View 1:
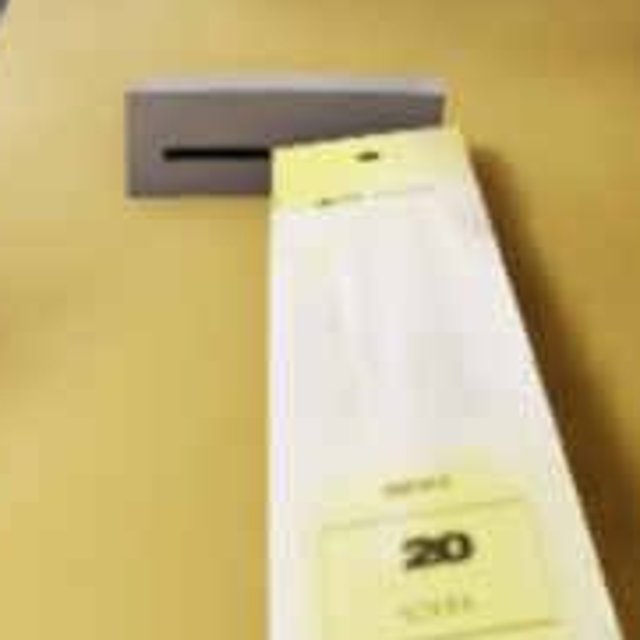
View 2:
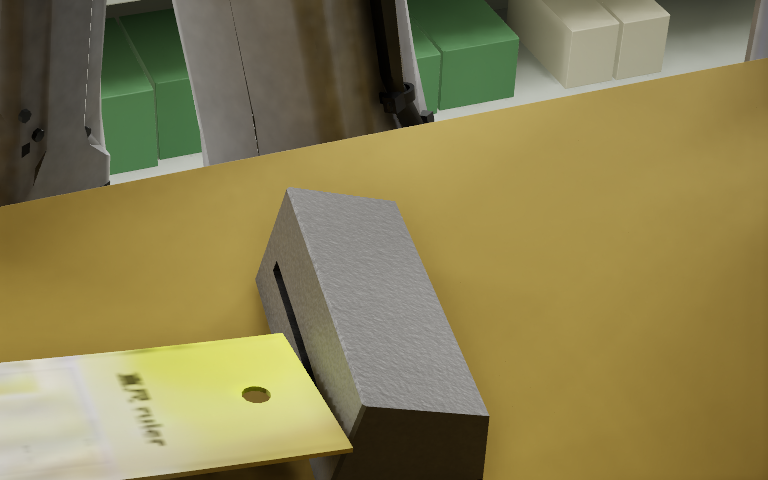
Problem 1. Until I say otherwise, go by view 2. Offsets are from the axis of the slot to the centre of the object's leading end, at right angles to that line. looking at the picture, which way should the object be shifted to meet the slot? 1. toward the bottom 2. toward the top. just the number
2

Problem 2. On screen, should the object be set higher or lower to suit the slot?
higher

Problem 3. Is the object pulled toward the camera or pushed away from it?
pulled

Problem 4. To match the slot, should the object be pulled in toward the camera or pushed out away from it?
Pushed out

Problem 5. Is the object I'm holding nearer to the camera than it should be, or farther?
It's nearer than it should be.

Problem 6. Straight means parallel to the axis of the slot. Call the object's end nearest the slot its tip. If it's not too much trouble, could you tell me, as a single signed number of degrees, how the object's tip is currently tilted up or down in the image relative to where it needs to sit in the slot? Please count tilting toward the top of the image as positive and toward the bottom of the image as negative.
+10°

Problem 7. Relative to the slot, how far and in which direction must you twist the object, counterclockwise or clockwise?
Twist it 9° clockwise.
